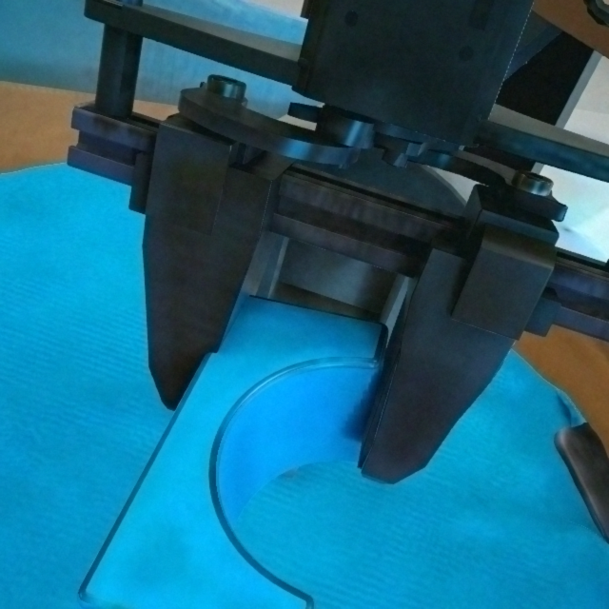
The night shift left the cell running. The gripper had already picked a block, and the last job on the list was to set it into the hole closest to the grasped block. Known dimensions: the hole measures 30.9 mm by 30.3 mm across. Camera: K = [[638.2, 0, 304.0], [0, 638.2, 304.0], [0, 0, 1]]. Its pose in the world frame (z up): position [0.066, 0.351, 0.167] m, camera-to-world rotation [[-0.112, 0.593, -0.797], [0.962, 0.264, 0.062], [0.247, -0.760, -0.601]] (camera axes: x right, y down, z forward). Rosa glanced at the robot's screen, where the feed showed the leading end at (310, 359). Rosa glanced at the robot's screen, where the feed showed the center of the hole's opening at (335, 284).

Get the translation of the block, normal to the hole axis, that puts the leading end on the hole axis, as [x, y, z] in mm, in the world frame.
[0.1, 0.7, -2.0]
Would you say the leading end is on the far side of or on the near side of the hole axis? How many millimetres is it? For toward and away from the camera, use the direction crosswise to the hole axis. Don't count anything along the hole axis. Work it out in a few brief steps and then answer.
Leading end at (310, 359), hole at (335, 284)
Gap along the axis ≈ 31.5 mm
Pushed straight in, it lands at (334, 277)
Its miss has a component of 7.0 px to the near side
Scale that way ≈ 3.4 px/mm
Offset = 7.0 / 3.4 = 2.1 mm
Answer: 2.1 mm to the near side
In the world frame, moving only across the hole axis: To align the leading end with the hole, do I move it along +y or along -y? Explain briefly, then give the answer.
Move right ≈ 0.6 mm, along [0.09, 1.00, 0.04]
Move to the far side ≈ 2.1 mm, along [0.00, 0.04, -1.00]
y: 0.6 × 1.0 + 2.1 × 0.04 = 0.7 mm
Answer: +y
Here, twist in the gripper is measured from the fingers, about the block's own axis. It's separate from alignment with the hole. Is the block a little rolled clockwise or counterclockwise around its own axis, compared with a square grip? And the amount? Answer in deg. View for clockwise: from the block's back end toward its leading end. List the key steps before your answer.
Across its leading end, its midline runs from (241, 344) to (381, 376)
Square in the fingers, that would run from (242, 336) to (379, 383)
So it's rolled about 9° counterclockwise
Answer: 9 degrees counterclockwise
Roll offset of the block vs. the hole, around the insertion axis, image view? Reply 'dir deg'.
ccw 11
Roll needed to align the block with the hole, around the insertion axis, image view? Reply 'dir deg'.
cw 11
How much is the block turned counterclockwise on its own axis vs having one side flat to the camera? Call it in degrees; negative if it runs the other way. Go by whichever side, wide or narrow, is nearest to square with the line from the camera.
12
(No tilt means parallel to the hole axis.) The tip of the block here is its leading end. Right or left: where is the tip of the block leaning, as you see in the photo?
right
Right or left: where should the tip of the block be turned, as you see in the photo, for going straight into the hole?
left
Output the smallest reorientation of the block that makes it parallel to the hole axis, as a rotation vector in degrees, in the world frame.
[-1, -7, 3]
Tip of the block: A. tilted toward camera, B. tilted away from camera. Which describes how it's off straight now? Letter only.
A
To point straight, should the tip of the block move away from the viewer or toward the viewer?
away
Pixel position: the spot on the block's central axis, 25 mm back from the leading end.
(272, 460)
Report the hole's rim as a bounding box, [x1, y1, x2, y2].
[263, 211, 416, 349]
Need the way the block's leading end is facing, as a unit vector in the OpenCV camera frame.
[0.27, -0.64, 0.72]
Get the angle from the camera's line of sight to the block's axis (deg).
48
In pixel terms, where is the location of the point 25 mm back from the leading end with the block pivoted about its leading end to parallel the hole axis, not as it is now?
(282, 452)
